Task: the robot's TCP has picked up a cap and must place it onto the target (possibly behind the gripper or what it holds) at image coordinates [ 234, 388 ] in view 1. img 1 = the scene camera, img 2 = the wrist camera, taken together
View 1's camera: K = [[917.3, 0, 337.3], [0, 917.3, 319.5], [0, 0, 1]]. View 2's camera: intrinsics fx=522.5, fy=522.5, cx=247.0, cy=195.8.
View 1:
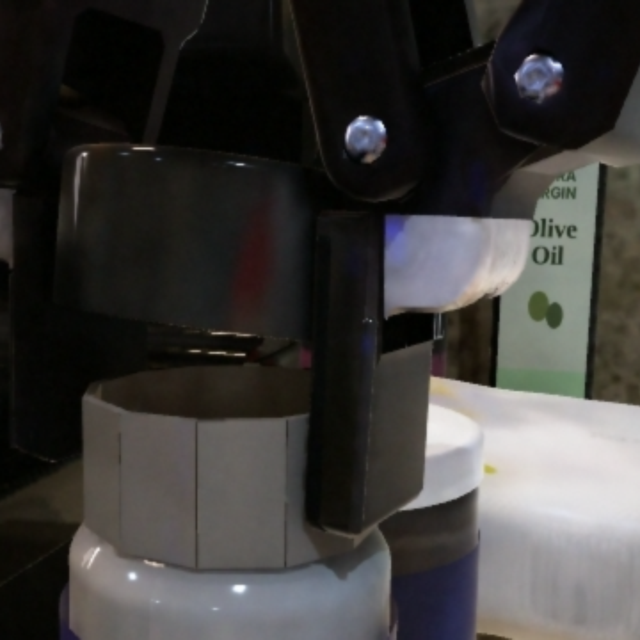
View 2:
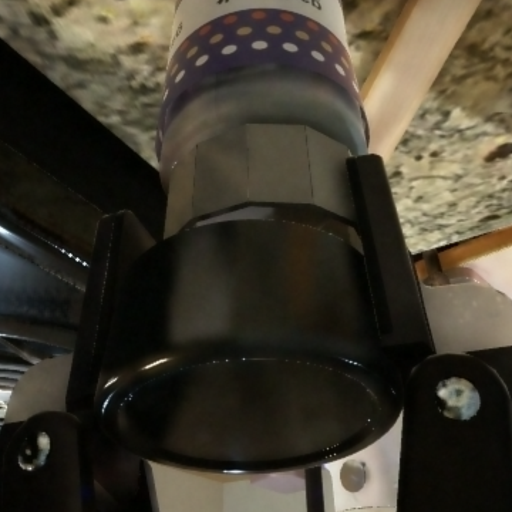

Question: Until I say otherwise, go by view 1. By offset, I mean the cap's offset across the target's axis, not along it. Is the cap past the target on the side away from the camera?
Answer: Yes
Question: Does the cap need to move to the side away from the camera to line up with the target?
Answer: No
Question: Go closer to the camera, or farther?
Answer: Closer.
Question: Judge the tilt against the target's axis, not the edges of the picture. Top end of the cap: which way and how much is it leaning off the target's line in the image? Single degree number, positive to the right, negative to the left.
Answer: 5°
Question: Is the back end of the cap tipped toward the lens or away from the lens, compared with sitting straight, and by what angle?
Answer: Away from the lens, 5°
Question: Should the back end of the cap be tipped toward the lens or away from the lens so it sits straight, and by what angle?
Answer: Toward the lens, 5°
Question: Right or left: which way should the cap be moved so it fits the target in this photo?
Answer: right
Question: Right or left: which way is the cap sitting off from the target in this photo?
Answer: left
